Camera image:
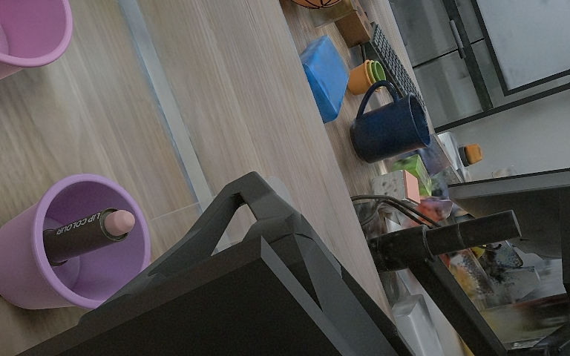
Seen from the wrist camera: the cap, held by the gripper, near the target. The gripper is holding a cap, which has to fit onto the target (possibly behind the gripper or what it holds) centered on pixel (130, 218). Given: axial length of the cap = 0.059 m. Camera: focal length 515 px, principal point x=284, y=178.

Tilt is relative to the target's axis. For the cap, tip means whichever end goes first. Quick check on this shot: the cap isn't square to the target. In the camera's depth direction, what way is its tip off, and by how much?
Toward the camera, 2°
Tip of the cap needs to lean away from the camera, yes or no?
Yes
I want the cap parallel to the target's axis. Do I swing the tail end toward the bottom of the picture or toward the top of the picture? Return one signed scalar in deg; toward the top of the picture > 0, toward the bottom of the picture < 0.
-1
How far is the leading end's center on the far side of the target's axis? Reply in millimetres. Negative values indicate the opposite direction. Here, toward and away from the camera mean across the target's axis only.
1.3
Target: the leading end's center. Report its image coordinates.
x=162, y=240
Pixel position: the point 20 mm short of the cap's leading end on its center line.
x=199, y=227
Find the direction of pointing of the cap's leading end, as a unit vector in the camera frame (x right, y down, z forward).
[-0.84, 0.30, 0.45]
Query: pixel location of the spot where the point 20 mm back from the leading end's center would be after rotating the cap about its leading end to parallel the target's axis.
x=198, y=228
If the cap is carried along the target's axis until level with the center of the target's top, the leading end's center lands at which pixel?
x=142, y=246
